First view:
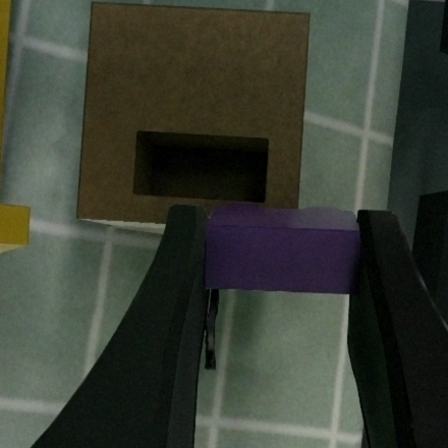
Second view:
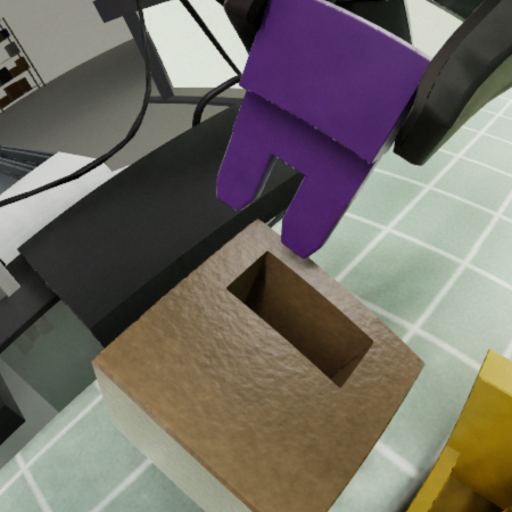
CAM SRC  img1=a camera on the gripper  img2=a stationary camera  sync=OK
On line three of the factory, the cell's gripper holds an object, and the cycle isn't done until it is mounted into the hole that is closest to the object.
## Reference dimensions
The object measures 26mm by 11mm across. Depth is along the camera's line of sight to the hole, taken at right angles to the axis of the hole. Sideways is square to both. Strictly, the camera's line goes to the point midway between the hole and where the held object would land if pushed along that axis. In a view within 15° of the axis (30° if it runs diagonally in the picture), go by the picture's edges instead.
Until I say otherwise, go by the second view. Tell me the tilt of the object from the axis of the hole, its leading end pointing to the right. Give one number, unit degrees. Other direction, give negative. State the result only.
-3
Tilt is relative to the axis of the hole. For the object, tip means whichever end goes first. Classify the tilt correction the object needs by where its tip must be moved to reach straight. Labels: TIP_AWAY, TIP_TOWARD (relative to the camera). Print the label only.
TIP_AWAY
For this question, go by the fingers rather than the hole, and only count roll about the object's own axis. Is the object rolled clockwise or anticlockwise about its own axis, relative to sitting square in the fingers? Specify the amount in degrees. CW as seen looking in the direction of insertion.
1° clockwise
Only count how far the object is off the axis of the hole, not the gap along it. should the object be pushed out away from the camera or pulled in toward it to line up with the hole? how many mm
pulled in toward the camera, 14 mm
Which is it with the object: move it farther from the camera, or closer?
Move it closer to the camera, 14 mm.
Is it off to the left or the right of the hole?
left
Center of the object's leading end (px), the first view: (282, 213)
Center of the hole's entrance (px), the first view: (200, 166)
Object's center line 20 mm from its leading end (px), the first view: (282, 230)
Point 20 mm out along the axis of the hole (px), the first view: (192, 157)
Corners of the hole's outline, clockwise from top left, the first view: (136, 130), (269, 138), (265, 202), (132, 194)
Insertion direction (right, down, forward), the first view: [0.04, 0.04, 1.00]
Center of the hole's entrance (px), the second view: (303, 314)
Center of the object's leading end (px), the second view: (262, 225)
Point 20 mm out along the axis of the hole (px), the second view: (345, 256)
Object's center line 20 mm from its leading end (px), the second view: (299, 147)
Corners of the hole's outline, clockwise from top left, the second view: (225, 288), (267, 250), (374, 341), (340, 388)
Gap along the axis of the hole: 3 mm
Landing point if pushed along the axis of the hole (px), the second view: (258, 233)
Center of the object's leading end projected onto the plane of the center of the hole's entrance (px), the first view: (282, 214)
